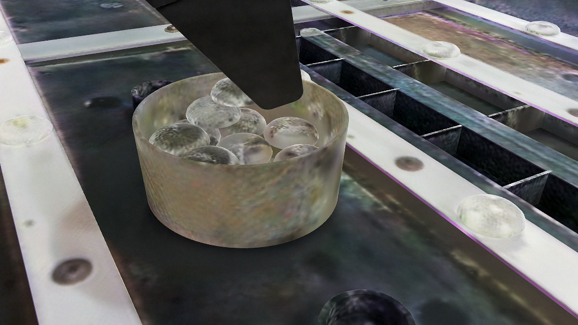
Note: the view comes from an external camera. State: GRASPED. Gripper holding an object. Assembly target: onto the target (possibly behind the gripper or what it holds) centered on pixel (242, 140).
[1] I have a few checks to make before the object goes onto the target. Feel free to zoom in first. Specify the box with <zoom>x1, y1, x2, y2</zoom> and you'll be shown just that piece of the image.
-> <zoom>200, 80, 300, 180</zoom>
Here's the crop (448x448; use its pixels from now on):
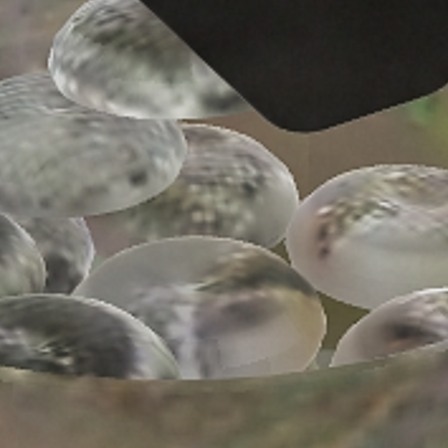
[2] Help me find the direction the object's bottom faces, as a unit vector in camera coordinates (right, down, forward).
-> [0.01, 0.89, 0.46]
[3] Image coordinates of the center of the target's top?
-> (193, 271)
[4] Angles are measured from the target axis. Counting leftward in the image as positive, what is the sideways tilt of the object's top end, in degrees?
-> 2°
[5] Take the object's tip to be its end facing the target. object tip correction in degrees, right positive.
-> -2
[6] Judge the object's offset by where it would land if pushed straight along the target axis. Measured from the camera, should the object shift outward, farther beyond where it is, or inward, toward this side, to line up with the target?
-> Inward
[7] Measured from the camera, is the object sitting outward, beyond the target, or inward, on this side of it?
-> Outward
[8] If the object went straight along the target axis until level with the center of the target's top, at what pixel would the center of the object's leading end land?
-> (190, 240)
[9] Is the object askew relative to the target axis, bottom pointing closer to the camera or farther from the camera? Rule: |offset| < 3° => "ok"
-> Closer
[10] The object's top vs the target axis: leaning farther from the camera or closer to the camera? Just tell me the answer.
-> Farther
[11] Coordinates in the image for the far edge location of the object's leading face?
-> (185, 25)
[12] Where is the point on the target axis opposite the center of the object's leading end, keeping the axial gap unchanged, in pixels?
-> (188, 99)
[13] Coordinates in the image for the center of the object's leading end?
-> (186, 71)
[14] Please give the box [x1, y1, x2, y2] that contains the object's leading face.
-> [50, 25, 321, 121]
